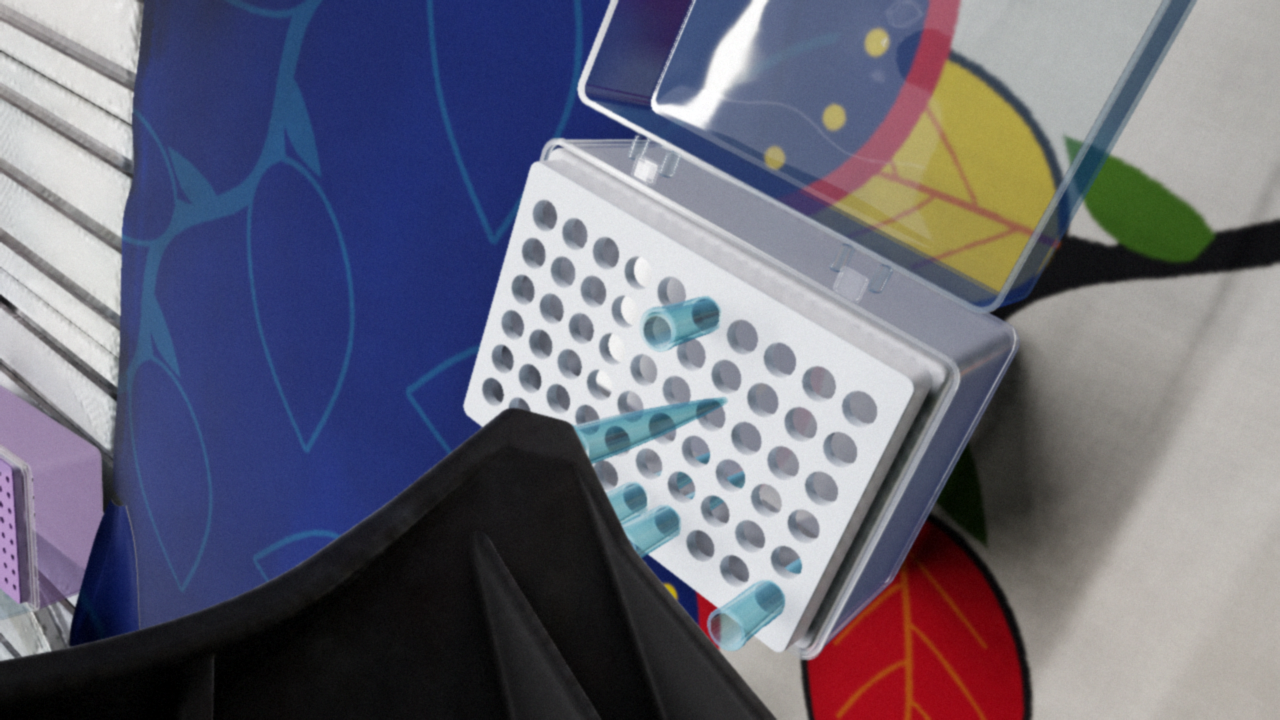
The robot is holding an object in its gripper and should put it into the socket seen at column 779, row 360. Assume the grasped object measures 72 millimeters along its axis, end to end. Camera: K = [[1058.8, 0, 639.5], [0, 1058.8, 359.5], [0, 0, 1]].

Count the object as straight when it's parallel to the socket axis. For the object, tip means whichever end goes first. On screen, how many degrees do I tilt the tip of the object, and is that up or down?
3°, up
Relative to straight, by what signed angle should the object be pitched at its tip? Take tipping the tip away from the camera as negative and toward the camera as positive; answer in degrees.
+4°
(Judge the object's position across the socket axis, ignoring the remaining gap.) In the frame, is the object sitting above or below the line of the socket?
Below
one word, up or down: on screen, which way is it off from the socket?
down
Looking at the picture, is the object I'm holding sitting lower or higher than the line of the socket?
lower
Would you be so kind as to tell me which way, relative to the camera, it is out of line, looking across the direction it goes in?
Away from the camera
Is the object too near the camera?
No
